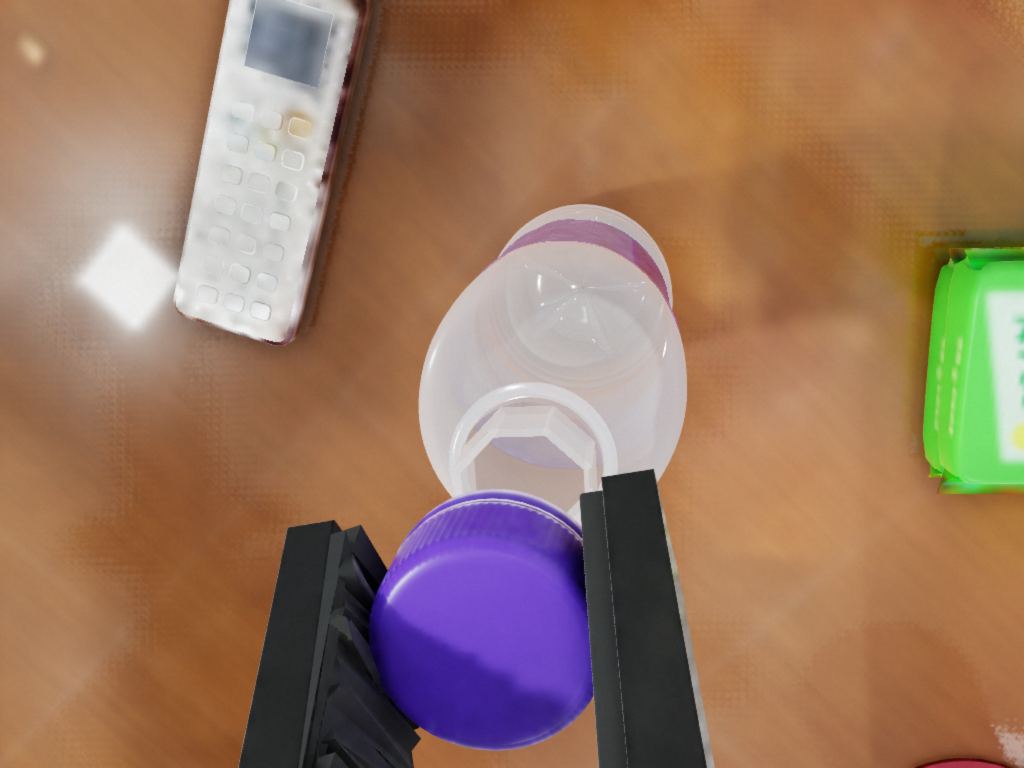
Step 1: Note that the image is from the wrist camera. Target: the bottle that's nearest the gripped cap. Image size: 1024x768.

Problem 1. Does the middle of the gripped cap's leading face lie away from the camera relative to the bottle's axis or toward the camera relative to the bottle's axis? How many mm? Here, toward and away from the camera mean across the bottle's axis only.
3 mm away

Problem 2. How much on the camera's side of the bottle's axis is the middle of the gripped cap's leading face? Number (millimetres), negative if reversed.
-3
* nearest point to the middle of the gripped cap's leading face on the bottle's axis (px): x=501, y=569
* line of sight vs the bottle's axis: 22°
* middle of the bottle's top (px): x=523, y=495
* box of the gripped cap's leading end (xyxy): [395, 488, 608, 682]
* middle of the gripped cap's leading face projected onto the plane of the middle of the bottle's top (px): x=522, y=512

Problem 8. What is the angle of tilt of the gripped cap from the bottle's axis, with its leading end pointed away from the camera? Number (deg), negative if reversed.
-1
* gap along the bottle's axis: 28 mm
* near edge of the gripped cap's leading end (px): x=528, y=492
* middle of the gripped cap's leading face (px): x=501, y=588
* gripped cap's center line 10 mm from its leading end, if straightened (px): x=491, y=623
